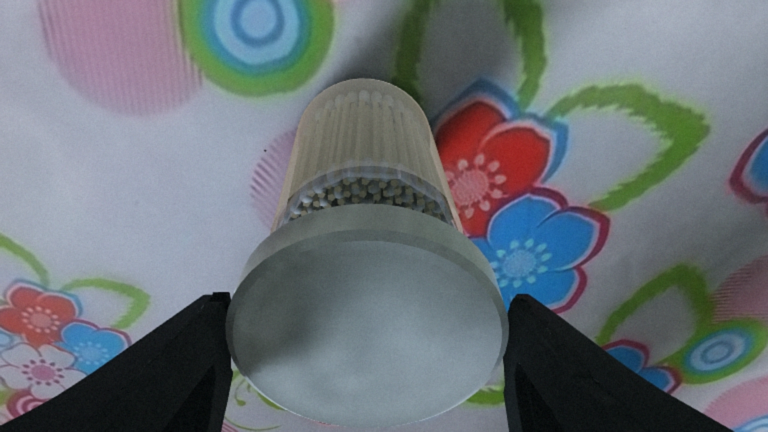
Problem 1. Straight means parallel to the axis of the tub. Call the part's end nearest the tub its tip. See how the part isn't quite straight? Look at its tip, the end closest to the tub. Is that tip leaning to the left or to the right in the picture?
Right
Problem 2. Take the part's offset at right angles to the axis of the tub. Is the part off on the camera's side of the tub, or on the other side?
the camera's side
